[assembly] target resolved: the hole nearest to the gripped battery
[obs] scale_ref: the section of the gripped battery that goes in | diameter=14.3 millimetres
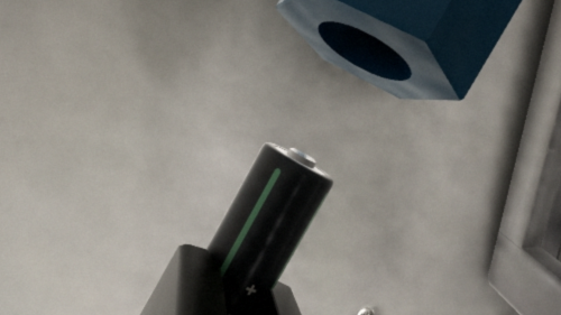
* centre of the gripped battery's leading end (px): [303, 154]
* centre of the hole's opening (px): [363, 52]
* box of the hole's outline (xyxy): [317, 21, 411, 80]
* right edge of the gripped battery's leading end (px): [337, 173]
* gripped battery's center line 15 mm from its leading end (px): [262, 226]
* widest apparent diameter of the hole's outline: 105 px
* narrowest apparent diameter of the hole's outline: 34 px
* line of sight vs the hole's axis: 72 degrees
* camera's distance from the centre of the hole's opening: 8.5 cm
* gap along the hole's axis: 20.3 mm
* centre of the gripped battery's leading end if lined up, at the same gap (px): [303, 153]
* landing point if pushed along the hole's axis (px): [362, 55]
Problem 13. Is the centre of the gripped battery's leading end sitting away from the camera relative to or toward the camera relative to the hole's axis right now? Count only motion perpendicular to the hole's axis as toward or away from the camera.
away
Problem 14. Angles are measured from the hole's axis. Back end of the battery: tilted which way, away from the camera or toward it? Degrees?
Away from the camera, 9°
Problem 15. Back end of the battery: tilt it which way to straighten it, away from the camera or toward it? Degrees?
Toward the camera, 9°
